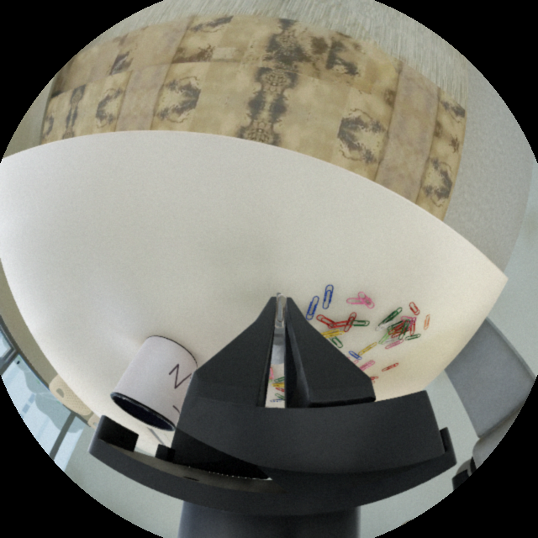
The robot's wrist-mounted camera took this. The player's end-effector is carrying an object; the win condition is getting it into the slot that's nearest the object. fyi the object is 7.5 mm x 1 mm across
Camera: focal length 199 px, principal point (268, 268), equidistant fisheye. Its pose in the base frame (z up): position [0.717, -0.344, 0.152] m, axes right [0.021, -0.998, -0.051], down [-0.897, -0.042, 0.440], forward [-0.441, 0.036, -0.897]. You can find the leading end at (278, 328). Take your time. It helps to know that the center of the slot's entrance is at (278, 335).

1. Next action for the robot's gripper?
Roll the object 16 deg counterclockwise, as seen from its rear end. Then slide it straight in.

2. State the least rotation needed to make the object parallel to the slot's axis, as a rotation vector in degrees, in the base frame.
[0, 0, 1]

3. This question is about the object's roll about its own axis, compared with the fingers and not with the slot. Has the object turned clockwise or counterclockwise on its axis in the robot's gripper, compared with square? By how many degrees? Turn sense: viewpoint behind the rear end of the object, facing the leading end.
Hard to tell from this view: probably between 20 deg clockwise and 11 deg counterclockwise. A closer look or another angle would help.

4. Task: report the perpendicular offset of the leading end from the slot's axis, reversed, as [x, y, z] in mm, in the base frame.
[0.0, 0.2, -0.8]

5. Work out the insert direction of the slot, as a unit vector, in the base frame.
[-1.00, 0.00, 0.00]

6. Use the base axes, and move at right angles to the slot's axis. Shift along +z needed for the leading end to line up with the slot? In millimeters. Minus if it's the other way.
-0.8

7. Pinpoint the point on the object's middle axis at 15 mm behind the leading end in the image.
(280, 310)

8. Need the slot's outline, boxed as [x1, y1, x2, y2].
[270, 333, 285, 337]

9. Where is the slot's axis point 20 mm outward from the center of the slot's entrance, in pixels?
(279, 312)

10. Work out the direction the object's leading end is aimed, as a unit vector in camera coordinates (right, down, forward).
[-0.03, 0.89, 0.45]

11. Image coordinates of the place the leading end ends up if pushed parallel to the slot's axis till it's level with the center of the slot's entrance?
(278, 336)

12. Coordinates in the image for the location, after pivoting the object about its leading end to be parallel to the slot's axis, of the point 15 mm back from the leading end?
(280, 310)
